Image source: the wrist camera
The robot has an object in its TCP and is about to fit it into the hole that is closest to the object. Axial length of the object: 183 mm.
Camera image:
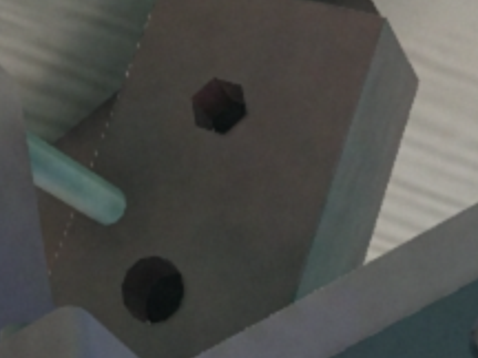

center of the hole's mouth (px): (152, 289)
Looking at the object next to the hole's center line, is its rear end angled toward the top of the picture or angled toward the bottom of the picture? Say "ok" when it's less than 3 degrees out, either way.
up
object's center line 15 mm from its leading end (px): (61, 176)
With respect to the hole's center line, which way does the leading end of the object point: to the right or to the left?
right
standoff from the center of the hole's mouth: 1.22 cm
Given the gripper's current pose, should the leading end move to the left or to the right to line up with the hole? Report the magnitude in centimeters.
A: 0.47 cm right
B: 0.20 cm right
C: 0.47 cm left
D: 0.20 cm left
B
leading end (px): (111, 207)
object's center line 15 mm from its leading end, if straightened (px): (77, 180)
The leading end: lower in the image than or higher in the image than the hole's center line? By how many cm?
1.08 cm higher
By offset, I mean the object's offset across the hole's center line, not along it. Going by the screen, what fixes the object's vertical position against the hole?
Bring it lower
